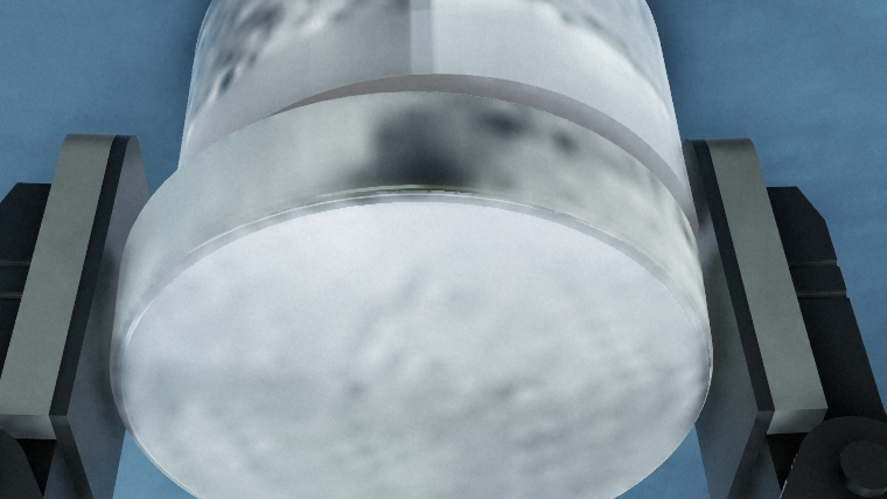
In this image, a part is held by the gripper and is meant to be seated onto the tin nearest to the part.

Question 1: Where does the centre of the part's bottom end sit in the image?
(414, 306)

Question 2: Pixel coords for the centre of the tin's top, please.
(436, 284)

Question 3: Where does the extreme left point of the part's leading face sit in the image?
(123, 313)

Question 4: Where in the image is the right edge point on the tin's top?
(702, 278)

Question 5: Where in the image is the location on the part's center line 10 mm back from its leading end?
(415, 381)

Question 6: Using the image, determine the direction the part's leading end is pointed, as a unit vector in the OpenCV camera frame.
[-0.05, -0.74, 0.67]

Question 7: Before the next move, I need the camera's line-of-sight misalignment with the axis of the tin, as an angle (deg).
47 deg

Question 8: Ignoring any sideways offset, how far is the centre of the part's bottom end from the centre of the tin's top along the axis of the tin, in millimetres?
3.6 mm

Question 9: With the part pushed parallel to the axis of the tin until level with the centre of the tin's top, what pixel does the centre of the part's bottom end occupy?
(413, 282)

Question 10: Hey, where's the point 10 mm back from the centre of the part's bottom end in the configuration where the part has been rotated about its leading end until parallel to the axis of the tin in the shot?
(415, 379)

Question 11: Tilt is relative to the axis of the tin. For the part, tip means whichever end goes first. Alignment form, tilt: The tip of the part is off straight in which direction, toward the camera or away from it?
The tip is off straight by 3° toward the camera.

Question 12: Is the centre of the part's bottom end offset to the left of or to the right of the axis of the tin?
left

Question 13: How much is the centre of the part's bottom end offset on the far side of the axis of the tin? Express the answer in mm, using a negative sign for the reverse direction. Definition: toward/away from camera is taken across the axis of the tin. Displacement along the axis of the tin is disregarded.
-0.5
